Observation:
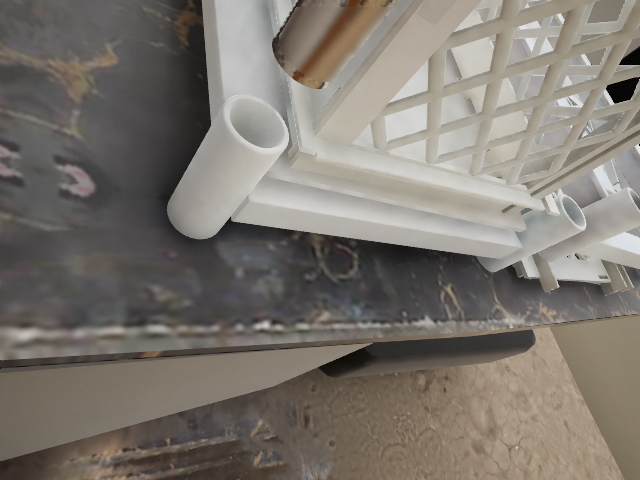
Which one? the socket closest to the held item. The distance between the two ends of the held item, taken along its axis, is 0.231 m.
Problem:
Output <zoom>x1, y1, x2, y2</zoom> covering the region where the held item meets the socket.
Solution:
<zoom>150, 0, 400, 250</zoom>
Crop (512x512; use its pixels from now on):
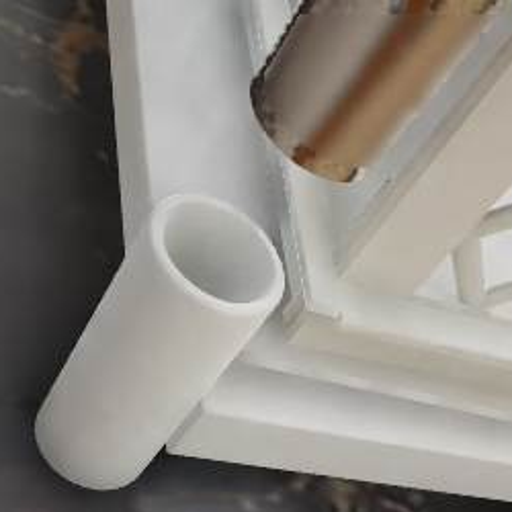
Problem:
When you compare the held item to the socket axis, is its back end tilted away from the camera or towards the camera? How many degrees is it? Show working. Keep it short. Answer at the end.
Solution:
Leading end at (314, 122)
10 mm back along its center line: (364, 52)
If it were straight, that would be at (365, 49)
The difference has a component of 2.7 px towards the camera
At about 4.82 px/mm, that's 2.7 / 4.82 = 0.6 mm
Its back end leans asin(0.6 / 10) = 3° that way, so its leading end points away from the camera
Answer: 3° towards
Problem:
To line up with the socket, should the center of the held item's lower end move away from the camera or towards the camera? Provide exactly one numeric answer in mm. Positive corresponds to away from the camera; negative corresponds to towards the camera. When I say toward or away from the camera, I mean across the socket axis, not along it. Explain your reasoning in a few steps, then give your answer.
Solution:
Leading end at (314, 122), socket at (220, 251)
Gap along the axis ≈ 28.0 mm
Pushed straight in, it lands at (205, 280)
Its miss has a component of 32.5 px towards the camera
Scale that way ≈ 5.04 px/mm
Offset = 32.5 / 5.04 = 6.4 mm
Answer: 6.4
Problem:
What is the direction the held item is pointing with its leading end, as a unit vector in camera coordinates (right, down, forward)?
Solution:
[-0.53, 0.39, 0.75]
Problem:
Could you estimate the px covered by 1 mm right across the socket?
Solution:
7.7
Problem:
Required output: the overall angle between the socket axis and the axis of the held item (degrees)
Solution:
3
